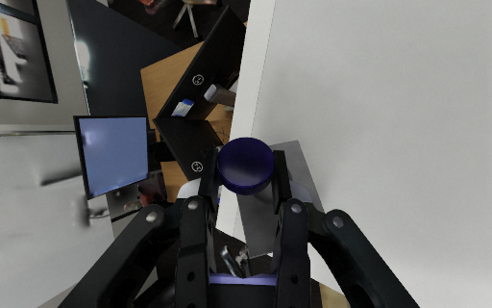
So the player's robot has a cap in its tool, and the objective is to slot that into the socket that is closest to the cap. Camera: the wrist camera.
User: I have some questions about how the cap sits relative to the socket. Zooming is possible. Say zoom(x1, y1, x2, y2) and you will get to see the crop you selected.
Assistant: zoom(190, 90, 360, 260)
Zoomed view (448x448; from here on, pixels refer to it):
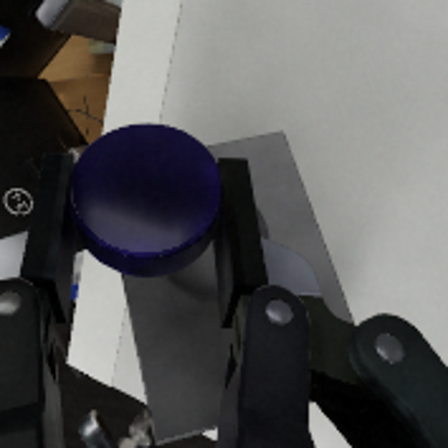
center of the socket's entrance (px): (210, 237)
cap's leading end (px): (145, 209)
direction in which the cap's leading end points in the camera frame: [-0.01, 0.51, 0.86]
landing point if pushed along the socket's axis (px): (142, 234)

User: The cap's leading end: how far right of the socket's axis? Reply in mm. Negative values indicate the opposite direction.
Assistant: -24.1

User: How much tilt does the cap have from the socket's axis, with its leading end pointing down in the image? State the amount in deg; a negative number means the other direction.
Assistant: 9

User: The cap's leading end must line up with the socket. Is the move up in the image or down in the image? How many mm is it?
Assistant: 0.7 mm down
